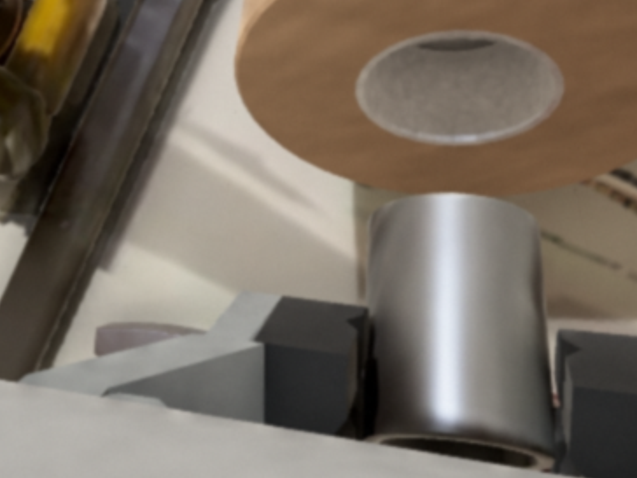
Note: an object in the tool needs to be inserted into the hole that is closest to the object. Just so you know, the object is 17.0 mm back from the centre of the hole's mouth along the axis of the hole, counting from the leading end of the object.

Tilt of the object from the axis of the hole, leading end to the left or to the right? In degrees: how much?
0.7 deg left
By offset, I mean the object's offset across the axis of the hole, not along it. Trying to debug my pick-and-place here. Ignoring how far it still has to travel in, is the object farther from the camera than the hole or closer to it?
Farther
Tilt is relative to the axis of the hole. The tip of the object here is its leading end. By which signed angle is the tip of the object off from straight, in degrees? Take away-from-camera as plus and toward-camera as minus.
-5.2°
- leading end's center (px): (451, 224)
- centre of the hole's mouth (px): (455, 93)
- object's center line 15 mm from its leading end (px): (454, 347)
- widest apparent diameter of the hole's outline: 192 px
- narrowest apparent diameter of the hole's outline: 105 px
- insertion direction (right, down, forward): [0.17, -0.82, 0.54]
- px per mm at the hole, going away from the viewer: 4.4
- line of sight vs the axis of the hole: 55.2 deg
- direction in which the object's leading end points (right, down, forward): [0.13, -0.87, 0.47]
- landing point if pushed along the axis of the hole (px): (449, 109)
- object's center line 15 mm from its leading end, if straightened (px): (452, 343)
